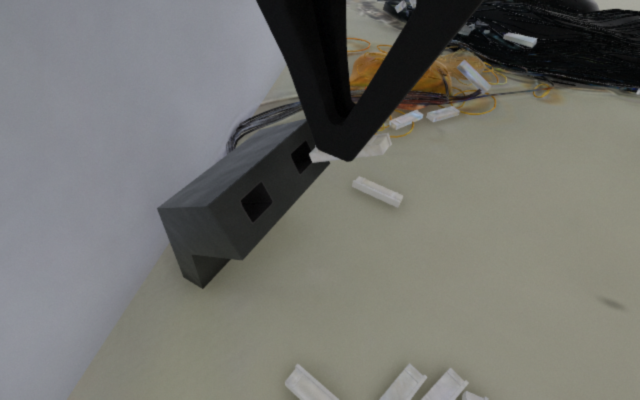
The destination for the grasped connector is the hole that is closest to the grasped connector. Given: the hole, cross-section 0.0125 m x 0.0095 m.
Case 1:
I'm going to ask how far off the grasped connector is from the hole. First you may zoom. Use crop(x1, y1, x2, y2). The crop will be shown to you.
crop(250, 100, 400, 250)
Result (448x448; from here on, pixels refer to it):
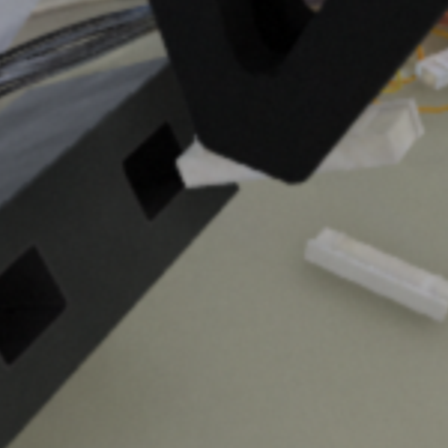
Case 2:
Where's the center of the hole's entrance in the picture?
(158, 170)
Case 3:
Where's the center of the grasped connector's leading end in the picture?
(190, 159)
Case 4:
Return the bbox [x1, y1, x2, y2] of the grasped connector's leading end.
[172, 130, 209, 187]
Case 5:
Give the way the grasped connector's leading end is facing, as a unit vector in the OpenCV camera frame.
[-0.81, 0.03, 0.58]
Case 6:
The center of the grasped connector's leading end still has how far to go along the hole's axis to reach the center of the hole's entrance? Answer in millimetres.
9.1 mm
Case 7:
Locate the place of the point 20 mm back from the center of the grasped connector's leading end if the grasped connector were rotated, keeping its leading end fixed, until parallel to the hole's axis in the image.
(318, 139)
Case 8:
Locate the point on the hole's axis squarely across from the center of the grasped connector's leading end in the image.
(208, 163)
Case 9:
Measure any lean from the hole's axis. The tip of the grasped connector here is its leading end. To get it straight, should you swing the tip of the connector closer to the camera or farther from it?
farther
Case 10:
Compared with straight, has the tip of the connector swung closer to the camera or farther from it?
closer
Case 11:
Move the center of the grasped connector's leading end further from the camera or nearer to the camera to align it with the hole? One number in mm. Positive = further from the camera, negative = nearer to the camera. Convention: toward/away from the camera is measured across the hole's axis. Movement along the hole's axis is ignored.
3.7
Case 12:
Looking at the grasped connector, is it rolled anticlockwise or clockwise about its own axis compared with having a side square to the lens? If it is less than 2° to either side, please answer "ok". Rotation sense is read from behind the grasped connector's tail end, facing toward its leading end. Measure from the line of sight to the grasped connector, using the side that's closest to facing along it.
Anticlockwise
